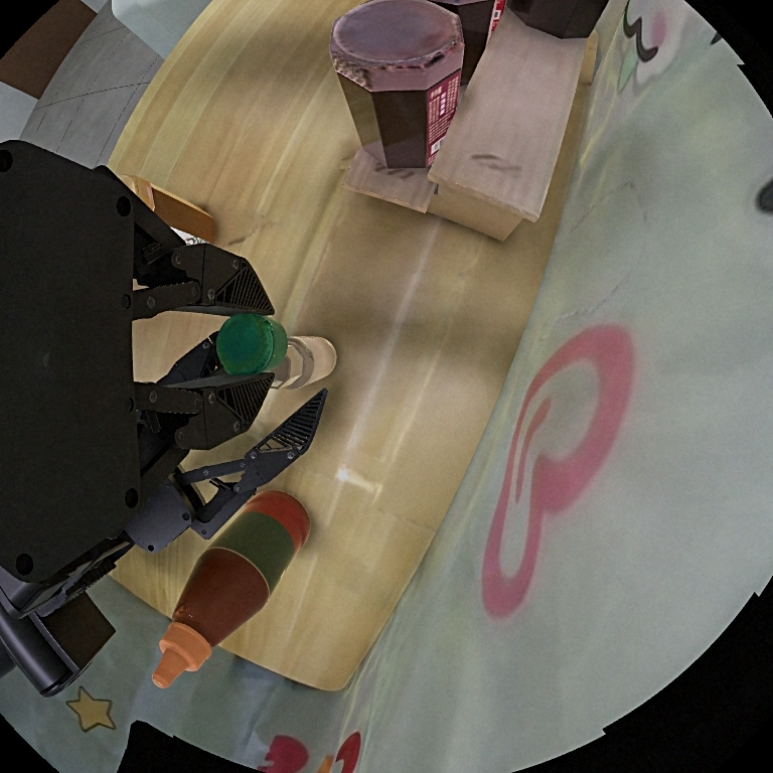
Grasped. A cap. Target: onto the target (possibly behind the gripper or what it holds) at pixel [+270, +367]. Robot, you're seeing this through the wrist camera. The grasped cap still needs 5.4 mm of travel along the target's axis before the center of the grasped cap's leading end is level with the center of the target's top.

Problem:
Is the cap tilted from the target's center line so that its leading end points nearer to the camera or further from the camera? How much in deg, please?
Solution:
0°
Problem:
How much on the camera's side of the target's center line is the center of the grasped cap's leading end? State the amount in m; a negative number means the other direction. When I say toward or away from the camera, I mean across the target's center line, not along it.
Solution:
-0.0009
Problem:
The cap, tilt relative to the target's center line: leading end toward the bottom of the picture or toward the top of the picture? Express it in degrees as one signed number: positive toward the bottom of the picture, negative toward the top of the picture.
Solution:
0
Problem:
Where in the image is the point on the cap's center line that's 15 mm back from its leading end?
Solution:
[251, 344]
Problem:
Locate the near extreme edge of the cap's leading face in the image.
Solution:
[288, 340]
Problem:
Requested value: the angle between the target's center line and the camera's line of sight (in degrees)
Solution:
25°
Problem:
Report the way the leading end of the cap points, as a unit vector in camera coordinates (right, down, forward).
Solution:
[0.10, -0.13, 0.99]
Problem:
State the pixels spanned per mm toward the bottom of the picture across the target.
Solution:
1.6
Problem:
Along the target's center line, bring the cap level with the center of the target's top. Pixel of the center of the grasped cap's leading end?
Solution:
[266, 343]
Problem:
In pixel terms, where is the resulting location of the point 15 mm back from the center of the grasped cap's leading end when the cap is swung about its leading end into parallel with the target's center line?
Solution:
[251, 344]
